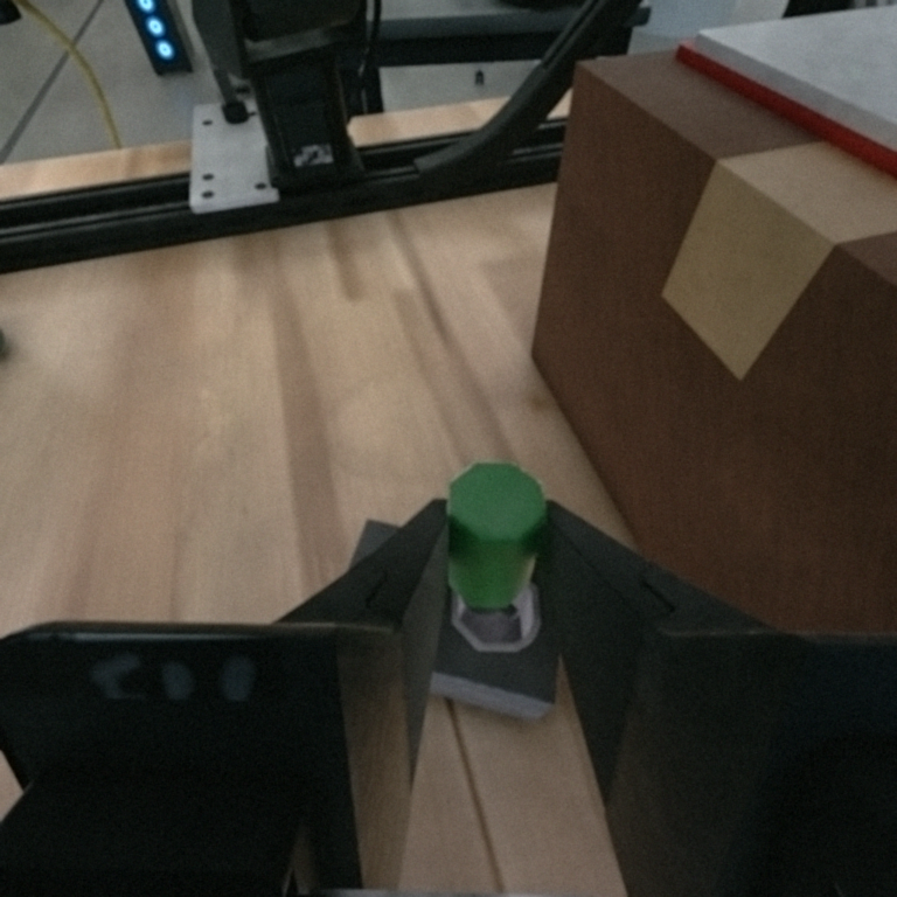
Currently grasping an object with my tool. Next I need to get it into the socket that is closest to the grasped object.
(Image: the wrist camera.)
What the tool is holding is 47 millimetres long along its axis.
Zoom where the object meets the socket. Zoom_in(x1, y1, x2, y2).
zoom_in(380, 460, 590, 670)
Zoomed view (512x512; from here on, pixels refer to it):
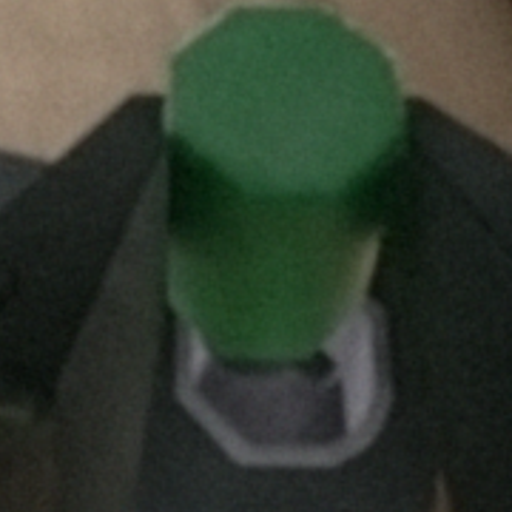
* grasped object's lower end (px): (255, 325)
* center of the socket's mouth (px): (282, 352)
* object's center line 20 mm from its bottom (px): (266, 242)
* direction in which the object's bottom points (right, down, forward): [0.00, 0.66, 0.75]
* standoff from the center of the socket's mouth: 3.3 mm
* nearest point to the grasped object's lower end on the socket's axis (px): (283, 343)
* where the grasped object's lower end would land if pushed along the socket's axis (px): (254, 334)
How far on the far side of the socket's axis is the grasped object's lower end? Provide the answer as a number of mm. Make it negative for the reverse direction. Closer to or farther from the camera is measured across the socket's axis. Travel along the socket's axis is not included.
1.4
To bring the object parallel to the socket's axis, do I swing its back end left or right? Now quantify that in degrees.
0.0 degrees
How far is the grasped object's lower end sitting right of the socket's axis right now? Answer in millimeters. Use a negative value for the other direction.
-3.5
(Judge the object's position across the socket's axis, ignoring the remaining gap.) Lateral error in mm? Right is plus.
-3.5 mm
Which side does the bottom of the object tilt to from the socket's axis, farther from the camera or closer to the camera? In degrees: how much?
6.0 degrees closer
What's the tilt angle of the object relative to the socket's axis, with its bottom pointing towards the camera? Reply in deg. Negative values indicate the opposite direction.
6.0
